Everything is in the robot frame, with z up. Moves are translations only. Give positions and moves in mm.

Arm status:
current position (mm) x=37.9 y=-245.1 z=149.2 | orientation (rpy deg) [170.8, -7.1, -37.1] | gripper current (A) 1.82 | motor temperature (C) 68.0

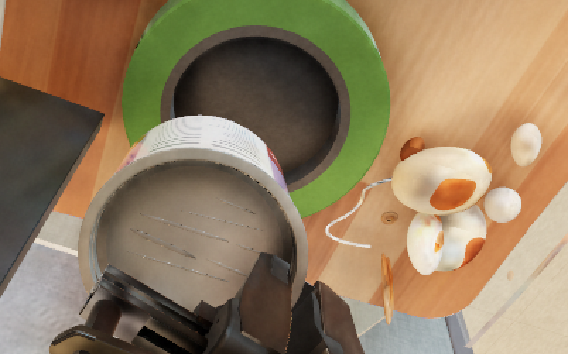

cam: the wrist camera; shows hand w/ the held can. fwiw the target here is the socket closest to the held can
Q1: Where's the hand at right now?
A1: x=37.9 y=-245.1 z=149.2
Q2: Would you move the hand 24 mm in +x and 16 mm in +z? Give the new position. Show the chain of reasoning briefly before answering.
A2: Now at x=37.9 y=-245.1 z=149.2
Move by x=24.0 y=0.0 z=16.0
x: 37.9 + 24.0 = 61.9
y: -245.1 + 0.0 = -245.1
z: 149.2 + 16.0 = 165.2
So: x=61.9 y=-245.1 z=165.2
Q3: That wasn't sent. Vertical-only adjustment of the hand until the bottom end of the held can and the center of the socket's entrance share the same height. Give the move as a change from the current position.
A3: x=0.0 y=0.0 z=-33.7
